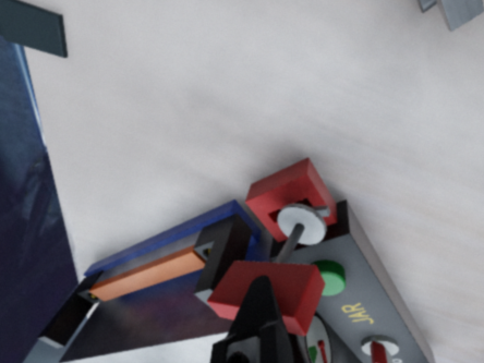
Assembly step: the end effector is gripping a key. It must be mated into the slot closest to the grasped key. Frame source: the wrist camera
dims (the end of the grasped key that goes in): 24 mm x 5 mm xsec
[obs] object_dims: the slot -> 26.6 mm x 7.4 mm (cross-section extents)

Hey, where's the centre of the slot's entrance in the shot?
(290,211)
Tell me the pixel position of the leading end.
(310,208)
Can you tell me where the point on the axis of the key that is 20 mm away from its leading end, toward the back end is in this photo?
(296,233)
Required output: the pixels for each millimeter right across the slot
1.7
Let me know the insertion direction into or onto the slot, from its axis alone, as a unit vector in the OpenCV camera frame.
[0.15, -0.64, 0.75]
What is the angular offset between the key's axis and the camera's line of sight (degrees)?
45
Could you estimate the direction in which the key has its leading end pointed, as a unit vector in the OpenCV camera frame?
[0.43, -0.62, 0.65]
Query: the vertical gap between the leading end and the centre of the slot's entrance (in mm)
8.3
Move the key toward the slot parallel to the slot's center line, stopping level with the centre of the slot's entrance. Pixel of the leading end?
(310,199)
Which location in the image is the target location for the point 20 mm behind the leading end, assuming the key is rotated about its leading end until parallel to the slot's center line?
(308,234)
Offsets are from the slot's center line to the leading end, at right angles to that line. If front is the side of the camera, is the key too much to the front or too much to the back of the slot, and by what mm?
Too much to the front, 10.2 mm.
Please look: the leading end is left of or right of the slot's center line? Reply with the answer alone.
Right
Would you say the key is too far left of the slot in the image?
No
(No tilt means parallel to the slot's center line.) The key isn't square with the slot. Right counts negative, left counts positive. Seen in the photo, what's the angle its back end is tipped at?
17°
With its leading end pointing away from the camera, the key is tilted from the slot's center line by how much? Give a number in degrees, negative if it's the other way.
-3
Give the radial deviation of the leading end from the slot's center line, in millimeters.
15.1
